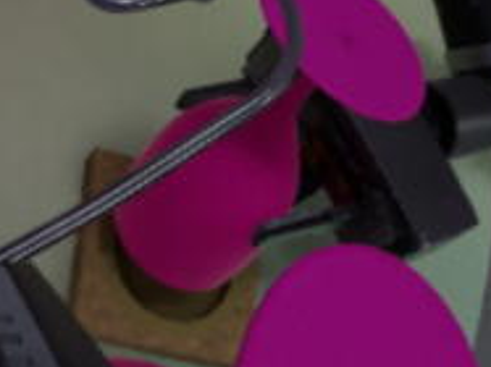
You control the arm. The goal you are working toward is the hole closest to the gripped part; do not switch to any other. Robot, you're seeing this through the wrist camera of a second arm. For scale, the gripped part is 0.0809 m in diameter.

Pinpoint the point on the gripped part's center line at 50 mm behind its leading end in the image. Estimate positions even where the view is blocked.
(220, 179)
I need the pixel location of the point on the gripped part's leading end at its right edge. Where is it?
(242, 227)
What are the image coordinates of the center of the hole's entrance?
(175, 254)
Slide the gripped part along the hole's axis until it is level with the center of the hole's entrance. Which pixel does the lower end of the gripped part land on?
(154, 241)
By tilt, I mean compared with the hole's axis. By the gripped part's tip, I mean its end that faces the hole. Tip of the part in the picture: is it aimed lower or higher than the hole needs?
lower
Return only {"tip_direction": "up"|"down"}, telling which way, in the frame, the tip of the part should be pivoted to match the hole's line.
{"tip_direction": "up"}
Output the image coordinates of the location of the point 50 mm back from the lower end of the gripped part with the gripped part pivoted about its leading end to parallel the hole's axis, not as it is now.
(221, 193)
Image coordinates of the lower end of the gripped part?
(181, 222)
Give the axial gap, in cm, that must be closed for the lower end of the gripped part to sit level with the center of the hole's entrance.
Hard to tell from this far: probably 0.00 to 4.60 cm. A closer look would settle it.
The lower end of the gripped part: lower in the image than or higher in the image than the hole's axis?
higher
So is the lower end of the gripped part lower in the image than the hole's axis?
no
